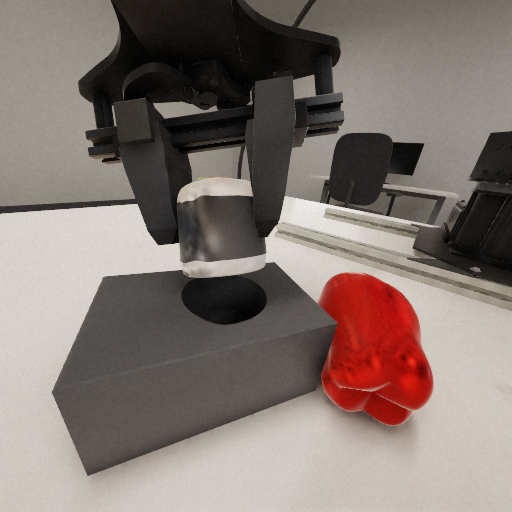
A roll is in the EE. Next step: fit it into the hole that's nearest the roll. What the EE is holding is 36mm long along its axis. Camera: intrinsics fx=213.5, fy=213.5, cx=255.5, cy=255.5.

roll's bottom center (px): (225, 270)
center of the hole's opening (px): (224, 294)
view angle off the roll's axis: 82°
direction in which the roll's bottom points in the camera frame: [0.10, 0.99, 0.09]
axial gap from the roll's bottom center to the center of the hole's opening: 12 mm
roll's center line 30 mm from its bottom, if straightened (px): (228, 197)
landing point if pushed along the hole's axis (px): (223, 294)
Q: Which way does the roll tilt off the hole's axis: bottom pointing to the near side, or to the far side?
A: near side
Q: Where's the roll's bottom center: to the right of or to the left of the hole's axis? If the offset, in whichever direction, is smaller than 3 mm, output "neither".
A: neither
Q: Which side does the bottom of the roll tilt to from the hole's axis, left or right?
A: right
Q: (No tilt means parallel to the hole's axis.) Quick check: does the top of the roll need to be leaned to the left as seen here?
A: No.
